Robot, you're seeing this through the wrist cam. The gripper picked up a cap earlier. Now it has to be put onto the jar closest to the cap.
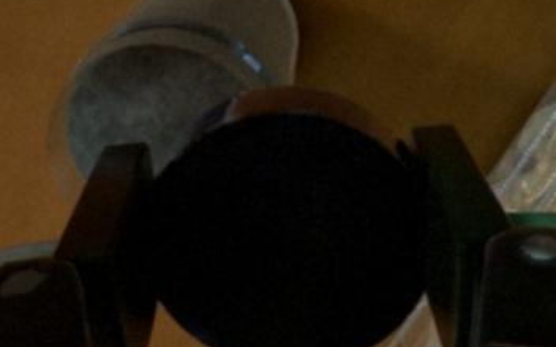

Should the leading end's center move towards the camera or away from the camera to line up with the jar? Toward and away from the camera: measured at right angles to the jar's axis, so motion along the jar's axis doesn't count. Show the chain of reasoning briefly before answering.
Leading end at (289, 214), jar at (169, 141)
Gap along the axis ≈ 14.9 mm
Pushed straight on, it lands at (292, 178)
Its miss has a component of 3.6 px away from the camera
Scale that way ≈ 5.1 px/mm
Offset = 3.6 / 5.1 = 0.7 mm
=> Towards
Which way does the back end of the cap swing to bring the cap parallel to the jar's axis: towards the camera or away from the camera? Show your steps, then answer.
Leading end at (289, 214)
10 mm back along its center line: (286, 244)
If it were straight, that would be at (287, 243)
The difference has a component of 1.6 px away from the camera
At about 5.77 px/mm, that's 1.6 / 5.77 = 0.3 mm
Its back end leans asin(0.3 / 10) = 2° that way, so its leading end points towards the camera
=> Towards
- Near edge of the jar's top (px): (192, 43)
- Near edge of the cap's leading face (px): (329, 89)
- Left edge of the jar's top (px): (68, 113)
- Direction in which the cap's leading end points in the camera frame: [0.05, -0.47, 0.88]
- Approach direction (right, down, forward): [0.05, -0.44, 0.89]
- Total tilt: 2°
